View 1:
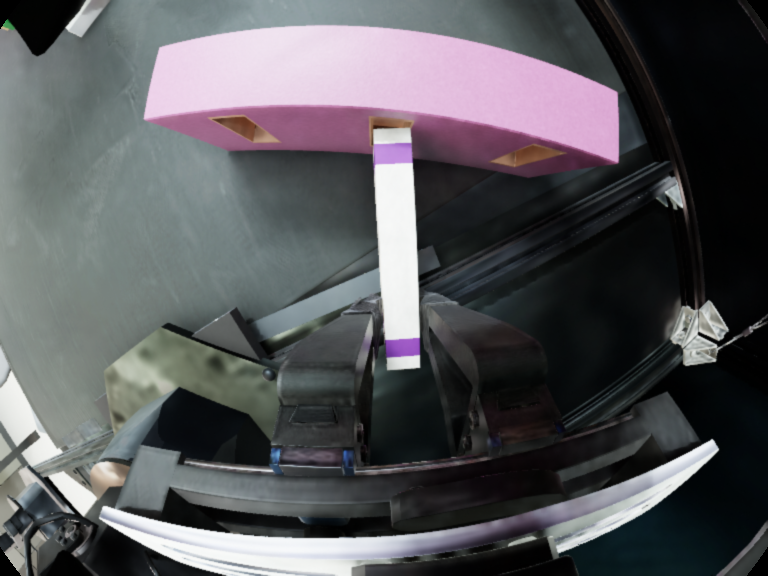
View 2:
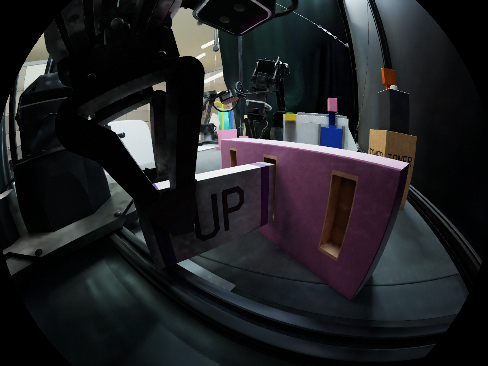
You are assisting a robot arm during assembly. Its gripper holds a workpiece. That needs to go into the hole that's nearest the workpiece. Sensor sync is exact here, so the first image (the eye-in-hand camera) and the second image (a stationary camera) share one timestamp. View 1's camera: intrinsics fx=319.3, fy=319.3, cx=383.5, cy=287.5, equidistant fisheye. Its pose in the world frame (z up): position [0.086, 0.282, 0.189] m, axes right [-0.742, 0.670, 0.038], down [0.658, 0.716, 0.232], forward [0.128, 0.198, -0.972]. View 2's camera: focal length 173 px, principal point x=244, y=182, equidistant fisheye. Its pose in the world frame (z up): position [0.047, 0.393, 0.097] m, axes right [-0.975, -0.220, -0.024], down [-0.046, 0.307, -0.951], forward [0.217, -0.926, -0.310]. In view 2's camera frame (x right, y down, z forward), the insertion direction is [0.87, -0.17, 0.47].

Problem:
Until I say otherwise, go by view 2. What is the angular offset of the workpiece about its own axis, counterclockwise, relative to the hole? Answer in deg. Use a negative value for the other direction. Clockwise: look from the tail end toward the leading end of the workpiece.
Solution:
0
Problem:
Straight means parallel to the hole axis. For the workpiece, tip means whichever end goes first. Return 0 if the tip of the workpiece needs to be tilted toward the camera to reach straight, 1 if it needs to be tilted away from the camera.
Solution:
0
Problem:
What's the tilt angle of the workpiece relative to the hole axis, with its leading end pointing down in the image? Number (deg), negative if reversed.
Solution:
-3
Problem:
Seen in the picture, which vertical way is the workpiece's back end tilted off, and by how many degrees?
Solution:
Down, 3°
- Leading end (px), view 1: x=388, y=141
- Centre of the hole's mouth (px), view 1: x=388, y=135
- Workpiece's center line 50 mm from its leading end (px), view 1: x=394, y=252
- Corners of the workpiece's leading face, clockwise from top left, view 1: x=372, y=128, x=410, y=127, x=399, y=151, x=372, y=152
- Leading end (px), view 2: x=267, y=192
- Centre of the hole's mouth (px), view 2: x=269, y=188
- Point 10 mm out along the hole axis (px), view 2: x=259, y=190
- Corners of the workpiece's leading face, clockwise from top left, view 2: x=261, y=161, x=274, y=164, x=272, y=221, x=261, y=215
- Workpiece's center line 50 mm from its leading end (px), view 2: x=212, y=210
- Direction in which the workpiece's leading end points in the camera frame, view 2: [0.78, -0.21, 0.59]
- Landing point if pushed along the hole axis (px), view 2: x=269, y=191
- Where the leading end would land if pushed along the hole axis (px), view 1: x=389, y=137
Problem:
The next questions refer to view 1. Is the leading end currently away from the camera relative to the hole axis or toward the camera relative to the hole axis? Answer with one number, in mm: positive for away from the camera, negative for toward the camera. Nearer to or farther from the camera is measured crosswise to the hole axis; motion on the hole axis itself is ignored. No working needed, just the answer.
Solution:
+2.8
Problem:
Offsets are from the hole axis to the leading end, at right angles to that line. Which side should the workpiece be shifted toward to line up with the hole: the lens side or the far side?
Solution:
the lens side
